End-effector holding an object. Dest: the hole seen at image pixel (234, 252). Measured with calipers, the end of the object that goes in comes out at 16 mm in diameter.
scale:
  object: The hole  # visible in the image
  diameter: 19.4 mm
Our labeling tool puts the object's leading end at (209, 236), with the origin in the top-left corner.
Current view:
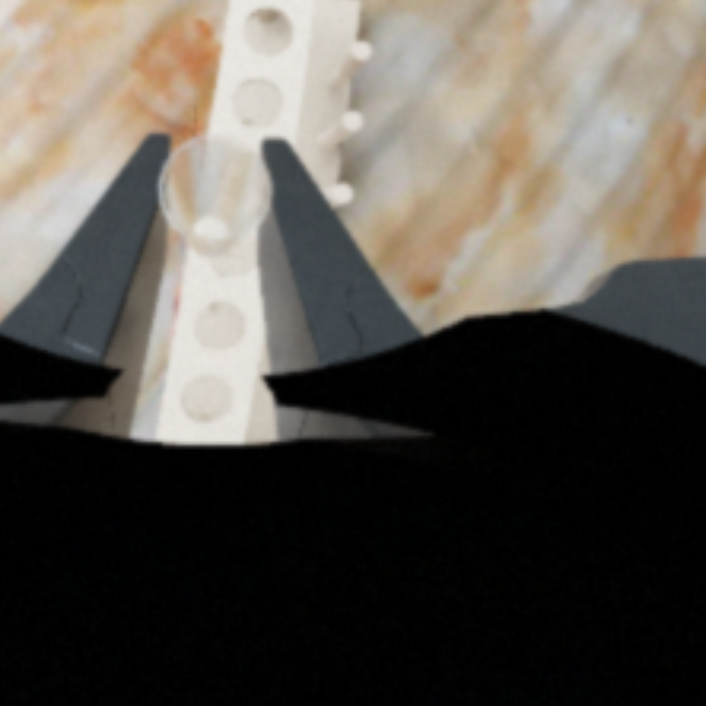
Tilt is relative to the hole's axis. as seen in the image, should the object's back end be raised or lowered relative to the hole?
it should be lowered.
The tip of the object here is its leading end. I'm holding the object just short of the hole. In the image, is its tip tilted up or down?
Down
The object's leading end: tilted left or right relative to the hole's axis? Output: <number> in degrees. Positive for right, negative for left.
-1
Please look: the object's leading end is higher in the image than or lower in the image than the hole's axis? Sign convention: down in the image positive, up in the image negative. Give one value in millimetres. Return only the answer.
-6.2
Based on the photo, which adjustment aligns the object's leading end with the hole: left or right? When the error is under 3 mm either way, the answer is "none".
right
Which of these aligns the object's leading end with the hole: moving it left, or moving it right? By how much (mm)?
9.3 mm right
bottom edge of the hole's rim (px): (234, 278)
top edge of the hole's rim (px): (234, 226)
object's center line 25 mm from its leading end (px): (209, 233)
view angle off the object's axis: 2°
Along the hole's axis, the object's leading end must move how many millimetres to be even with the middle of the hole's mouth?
Hard to tell when looking along the axis: probably 0 to 20 mm. A side view would settle it.
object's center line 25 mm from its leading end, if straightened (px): (209, 238)
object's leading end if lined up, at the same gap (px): (234, 253)
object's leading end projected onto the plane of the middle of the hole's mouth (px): (209, 236)
